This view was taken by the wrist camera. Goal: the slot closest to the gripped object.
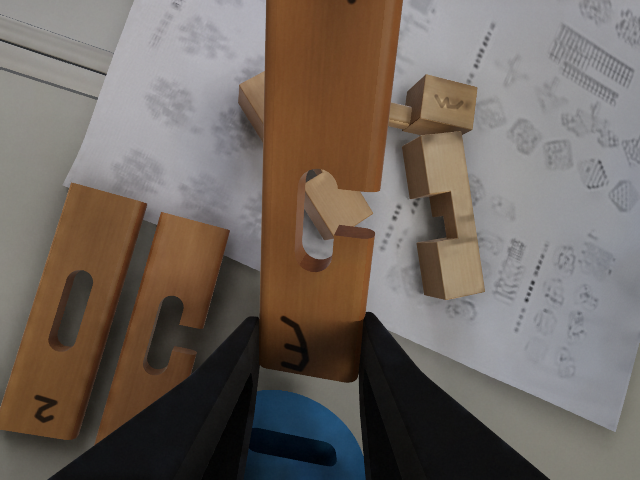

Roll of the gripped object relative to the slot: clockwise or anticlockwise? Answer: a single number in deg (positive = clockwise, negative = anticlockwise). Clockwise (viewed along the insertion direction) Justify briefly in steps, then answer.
Across its leading end, its midline runs from [260, 357] to [358, 374]
Matched to the slot, that would run from [257, 365] to [357, 366]
So it's rolled about 15° clockwise
So: 15

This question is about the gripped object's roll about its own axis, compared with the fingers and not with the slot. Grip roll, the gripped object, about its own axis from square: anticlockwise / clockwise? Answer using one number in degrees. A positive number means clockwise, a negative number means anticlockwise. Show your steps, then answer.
Across its leading end, its midline runs from [260, 357] to [358, 374]
Square in the fingers, that would run from [258, 362] to [358, 369]
So it's rolled about 10° clockwise
So: 10

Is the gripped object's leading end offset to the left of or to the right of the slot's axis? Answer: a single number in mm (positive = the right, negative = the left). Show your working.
Leading end at [308, 365], slot at [292, 446]
Gap along the axis ≈ 28.9 mm
Pushed straight in, it lands at [276, 443]
Its miss has a component of 15.7 px to the left
Scale that way ≈ 3.37 px/mm
Offset = 15.7 / 3.37 = 4.7 mm
So: -4.7

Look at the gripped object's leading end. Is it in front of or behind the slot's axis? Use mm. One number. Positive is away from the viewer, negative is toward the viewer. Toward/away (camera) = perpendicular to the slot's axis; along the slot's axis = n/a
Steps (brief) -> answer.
Leading end at [308, 365], slot at [292, 446]
Gap along the axis ≈ 28.9 mm
Pushed straight in, it lands at [276, 443]
Its miss has a component of 3.3 px toward the viewer
Scale that way ≈ 2.57 px/mm
Offset = 3.3 / 2.57 = 1.3 mm
So: -1.3

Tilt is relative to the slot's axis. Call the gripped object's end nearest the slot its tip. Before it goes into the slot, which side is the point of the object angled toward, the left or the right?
It's angled toward the right.

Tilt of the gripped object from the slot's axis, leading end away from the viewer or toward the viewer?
away

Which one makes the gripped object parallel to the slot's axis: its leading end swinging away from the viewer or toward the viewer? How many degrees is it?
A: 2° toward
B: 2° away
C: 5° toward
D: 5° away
C
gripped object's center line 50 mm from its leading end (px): [320, 189]
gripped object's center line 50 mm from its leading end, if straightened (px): [376, 199]
